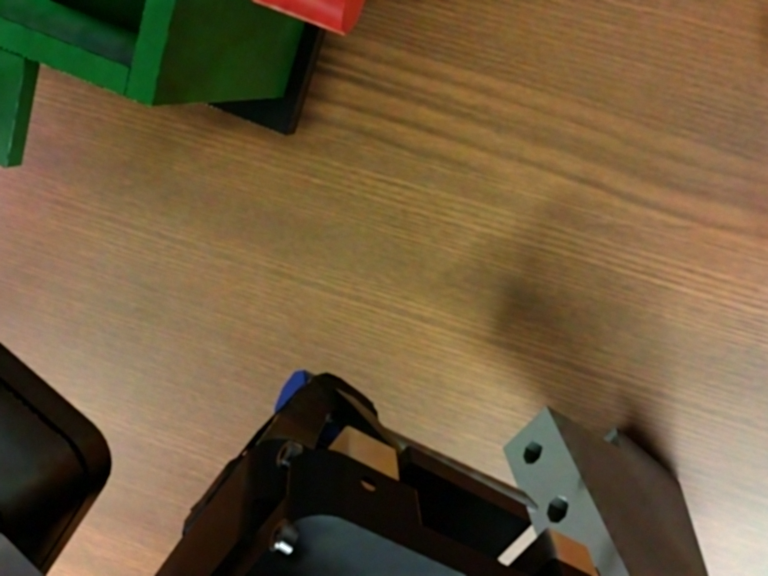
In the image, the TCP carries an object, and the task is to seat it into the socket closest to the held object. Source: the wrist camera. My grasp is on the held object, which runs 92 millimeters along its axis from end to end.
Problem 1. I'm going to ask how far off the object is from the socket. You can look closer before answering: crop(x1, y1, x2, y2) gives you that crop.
crop(490, 476, 590, 576)
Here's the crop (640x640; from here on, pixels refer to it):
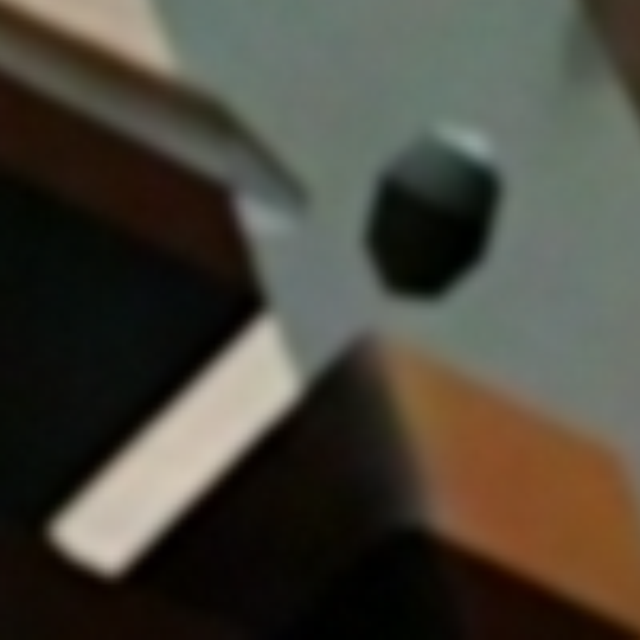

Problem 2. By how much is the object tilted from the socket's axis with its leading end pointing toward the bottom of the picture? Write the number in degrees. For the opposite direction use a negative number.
-2.0

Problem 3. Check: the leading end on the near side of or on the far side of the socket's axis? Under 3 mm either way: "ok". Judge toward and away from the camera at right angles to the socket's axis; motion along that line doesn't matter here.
Near side

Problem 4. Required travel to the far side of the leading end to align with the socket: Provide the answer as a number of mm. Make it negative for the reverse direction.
4.3
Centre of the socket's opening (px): (431, 215)
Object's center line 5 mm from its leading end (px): (220, 175)
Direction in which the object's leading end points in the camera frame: [0.81, 0.44, 0.38]
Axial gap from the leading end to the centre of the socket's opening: 12.3 mm
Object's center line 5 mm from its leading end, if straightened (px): (225, 174)
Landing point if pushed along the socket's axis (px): (462, 294)
